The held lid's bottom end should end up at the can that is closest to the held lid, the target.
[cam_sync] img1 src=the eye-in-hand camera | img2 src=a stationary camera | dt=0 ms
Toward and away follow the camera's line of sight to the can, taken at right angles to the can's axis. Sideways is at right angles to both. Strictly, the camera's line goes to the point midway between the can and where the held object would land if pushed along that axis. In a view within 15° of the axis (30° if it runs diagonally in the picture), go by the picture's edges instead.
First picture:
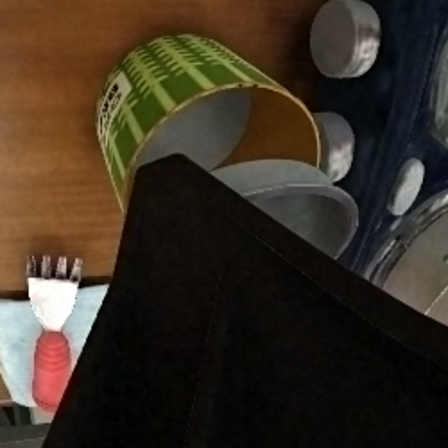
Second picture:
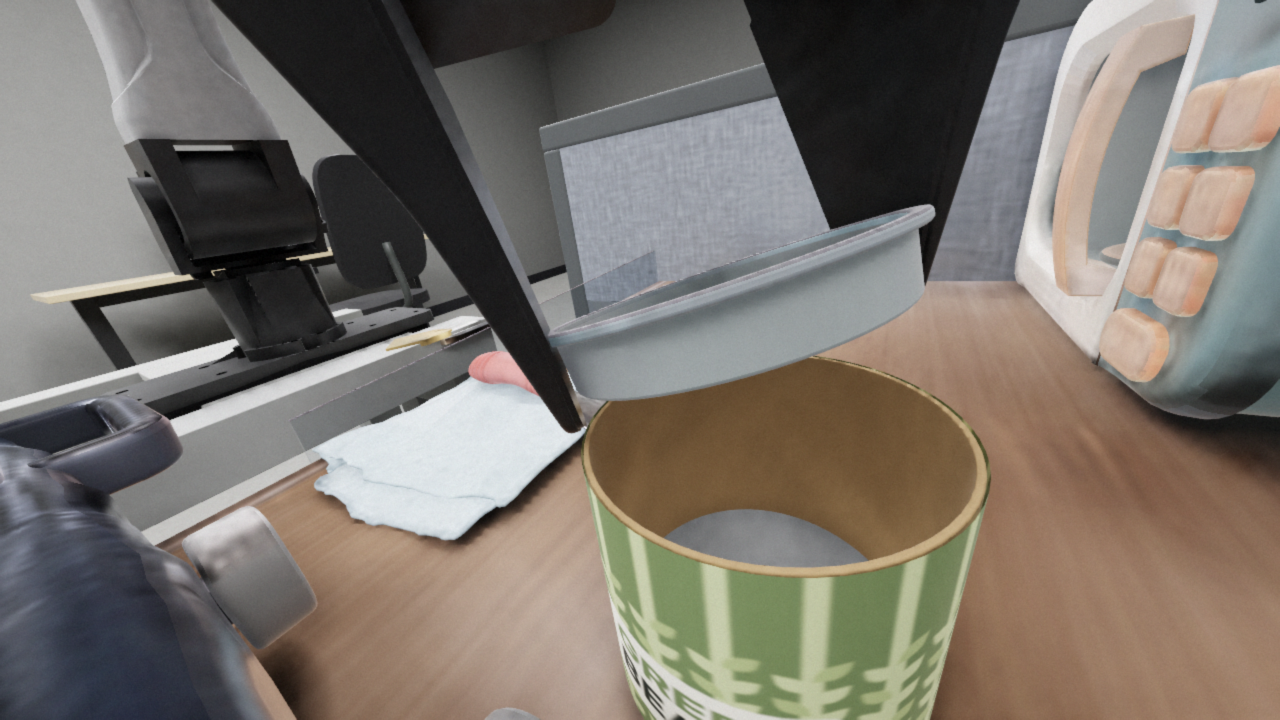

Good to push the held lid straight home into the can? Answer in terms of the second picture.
Not yet. Tilt the held lid's tail end 14° right and 8° toward the camera, pivoting on its leading end. Shift the held lid 4.3 mm right and 6.7 mm toward the camera. Then guide it straight in.
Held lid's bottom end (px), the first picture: [232, 235]
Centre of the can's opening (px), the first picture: [230, 184]
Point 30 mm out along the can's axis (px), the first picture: [281, 250]
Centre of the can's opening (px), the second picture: [758, 420]
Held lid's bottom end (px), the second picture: [730, 332]
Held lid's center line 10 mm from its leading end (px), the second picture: [714, 279]
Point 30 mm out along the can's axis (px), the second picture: [754, 247]
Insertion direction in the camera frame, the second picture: [0.13, 0.92, 0.38]
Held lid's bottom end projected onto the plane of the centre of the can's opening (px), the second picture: [733, 402]
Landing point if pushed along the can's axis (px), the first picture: [211, 204]
